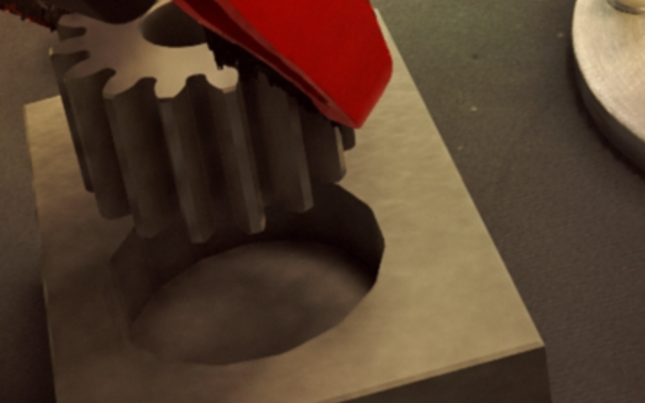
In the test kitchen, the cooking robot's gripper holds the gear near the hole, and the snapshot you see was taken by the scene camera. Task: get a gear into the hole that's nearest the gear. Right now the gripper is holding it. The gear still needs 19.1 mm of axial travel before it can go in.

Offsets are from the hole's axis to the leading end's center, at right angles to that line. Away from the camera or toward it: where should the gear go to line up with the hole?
Toward it
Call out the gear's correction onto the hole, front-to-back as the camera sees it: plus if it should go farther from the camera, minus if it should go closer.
-2.9 mm
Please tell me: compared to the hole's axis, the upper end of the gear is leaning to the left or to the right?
Right
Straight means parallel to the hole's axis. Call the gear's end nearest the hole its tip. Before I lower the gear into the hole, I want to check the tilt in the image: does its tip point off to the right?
No
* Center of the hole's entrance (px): [241, 262]
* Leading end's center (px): [219, 158]
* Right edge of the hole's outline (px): [380, 225]
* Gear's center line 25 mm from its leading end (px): [191, 19]
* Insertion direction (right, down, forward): [0.21, 0.77, 0.60]
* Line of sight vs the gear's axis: 55.5°
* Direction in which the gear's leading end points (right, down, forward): [0.16, 0.79, 0.59]
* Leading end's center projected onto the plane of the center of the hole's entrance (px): [244, 250]
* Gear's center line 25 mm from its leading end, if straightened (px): [183, 23]
